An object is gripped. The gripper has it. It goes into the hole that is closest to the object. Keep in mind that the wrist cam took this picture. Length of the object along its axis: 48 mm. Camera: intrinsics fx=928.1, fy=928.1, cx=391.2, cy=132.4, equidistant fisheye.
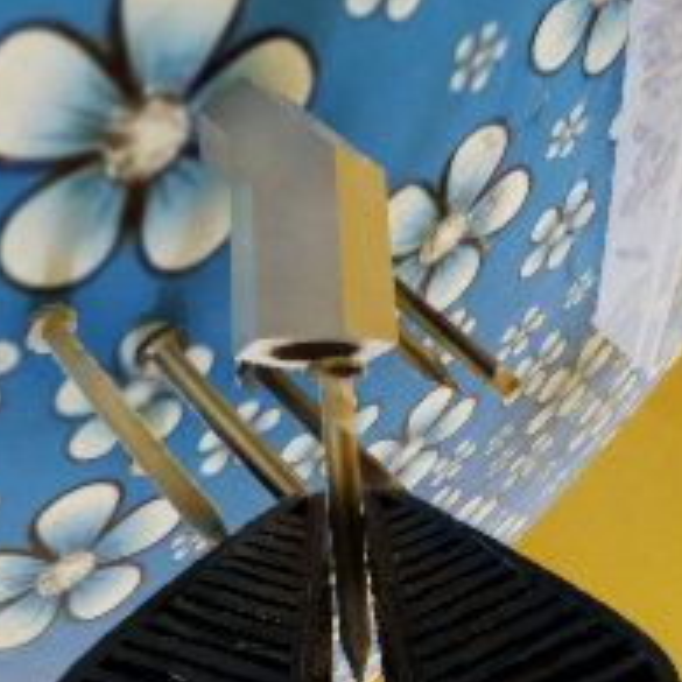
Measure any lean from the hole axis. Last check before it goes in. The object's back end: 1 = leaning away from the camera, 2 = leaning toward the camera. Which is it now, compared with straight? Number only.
1
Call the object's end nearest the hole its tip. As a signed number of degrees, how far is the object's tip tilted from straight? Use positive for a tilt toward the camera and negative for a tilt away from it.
+10°
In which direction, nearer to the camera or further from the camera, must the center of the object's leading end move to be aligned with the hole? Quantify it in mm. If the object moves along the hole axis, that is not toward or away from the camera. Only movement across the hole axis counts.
Unclear from this view: somewhere between 2.0 mm nearer and 9.0 mm further. A closer look or another angle would help.
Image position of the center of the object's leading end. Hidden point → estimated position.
[333, 357]
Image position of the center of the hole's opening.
[314, 352]
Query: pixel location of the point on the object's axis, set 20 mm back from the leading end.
[344, 497]
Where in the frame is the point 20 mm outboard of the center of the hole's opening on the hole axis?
[322, 490]
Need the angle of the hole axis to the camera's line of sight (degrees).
77°
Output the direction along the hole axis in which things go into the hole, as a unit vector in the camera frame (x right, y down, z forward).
[-0.08, -0.90, 0.43]
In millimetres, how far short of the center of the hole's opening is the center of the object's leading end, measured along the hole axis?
1.3 mm
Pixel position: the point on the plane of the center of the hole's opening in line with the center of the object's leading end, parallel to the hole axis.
[333, 348]
